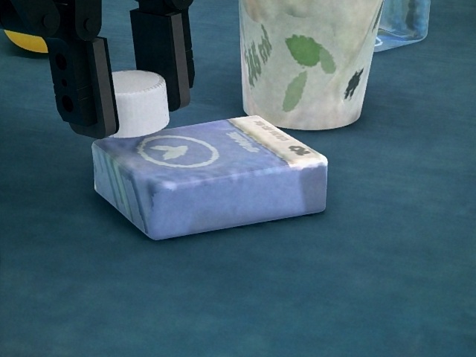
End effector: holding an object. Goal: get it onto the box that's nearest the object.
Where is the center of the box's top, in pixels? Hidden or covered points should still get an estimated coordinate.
[208, 147]

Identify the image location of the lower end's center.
[129, 123]

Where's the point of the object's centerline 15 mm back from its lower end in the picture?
[126, 86]

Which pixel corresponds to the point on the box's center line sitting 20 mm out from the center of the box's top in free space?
[210, 97]

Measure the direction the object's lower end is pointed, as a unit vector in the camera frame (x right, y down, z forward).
[0.06, 0.92, 0.38]

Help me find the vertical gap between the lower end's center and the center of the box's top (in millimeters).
8.3 mm

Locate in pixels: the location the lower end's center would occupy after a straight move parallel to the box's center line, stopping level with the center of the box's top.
[129, 144]

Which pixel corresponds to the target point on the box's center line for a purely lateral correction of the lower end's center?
[209, 127]

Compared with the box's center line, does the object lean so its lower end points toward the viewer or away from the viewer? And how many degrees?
0°

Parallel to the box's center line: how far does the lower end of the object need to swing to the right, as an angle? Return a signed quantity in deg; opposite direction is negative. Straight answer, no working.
-6

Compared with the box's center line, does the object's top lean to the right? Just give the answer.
No
